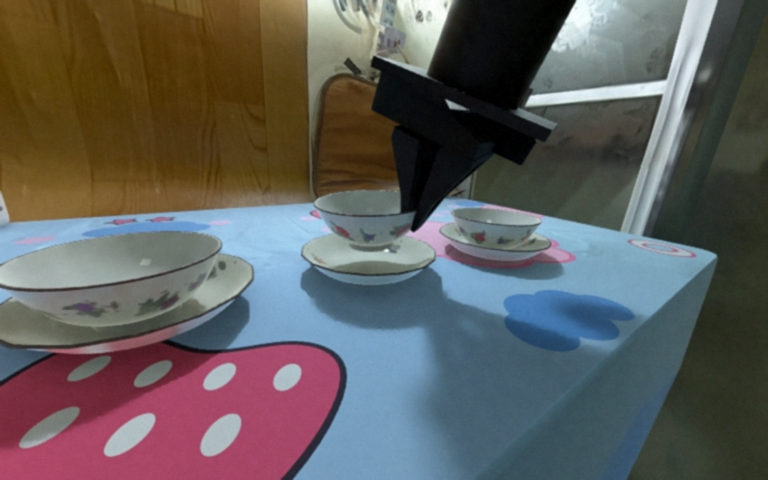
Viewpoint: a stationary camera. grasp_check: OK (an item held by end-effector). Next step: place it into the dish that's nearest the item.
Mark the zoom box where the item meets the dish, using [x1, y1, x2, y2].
[260, 140, 480, 360]
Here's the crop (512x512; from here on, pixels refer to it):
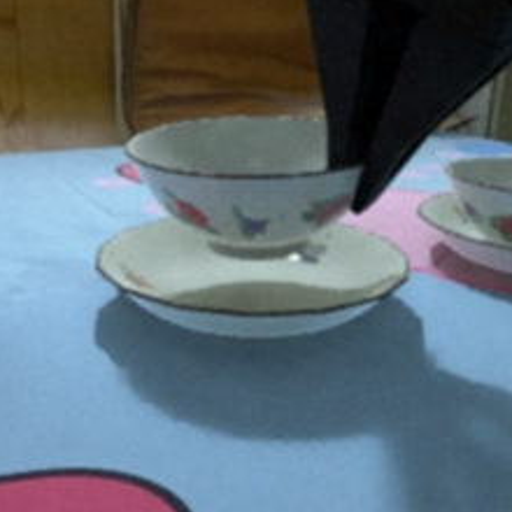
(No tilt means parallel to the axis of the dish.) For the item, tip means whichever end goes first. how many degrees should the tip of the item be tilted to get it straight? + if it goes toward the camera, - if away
+4°
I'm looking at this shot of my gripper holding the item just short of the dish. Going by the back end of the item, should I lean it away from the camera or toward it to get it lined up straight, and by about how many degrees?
Away from the camera, 4°
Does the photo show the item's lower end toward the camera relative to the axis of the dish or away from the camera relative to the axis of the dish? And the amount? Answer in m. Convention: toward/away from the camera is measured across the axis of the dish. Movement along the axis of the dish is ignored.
Unclear from this view: probably between 0.0090 m toward and 0.0030 m away. A closer look or another angle would help.
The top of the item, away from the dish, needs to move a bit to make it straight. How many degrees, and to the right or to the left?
3° to the right
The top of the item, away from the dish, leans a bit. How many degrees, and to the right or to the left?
3° to the left
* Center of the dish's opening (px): (255, 251)
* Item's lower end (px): (259, 239)
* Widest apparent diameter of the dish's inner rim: 302 px
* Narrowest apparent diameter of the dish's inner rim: 97 px
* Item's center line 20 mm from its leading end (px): (258, 187)
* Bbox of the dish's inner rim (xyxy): [102, 213, 404, 310]
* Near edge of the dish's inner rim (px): (252, 311)
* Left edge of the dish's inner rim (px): (103, 246)
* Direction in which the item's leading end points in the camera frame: [0.00, 0.94, 0.35]
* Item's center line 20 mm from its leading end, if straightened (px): (260, 186)
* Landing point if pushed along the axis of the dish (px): (258, 253)
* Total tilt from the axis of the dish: 5 deg
